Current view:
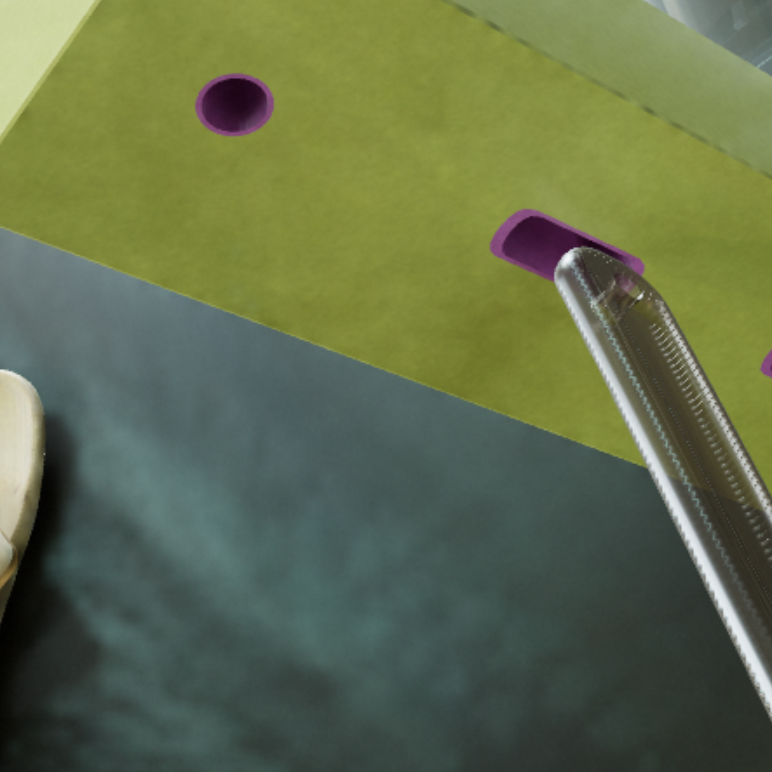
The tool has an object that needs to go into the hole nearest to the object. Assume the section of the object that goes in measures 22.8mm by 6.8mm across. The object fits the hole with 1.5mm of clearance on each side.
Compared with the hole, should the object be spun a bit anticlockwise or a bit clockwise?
anticlockwise

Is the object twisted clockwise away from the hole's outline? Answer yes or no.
Yes

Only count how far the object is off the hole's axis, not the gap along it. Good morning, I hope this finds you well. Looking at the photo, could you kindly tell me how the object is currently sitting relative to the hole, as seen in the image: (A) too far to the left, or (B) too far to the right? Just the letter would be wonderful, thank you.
B

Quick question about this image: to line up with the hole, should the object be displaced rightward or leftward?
It should be displaced leftward.

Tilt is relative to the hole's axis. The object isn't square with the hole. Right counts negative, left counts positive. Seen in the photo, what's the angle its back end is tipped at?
-4°
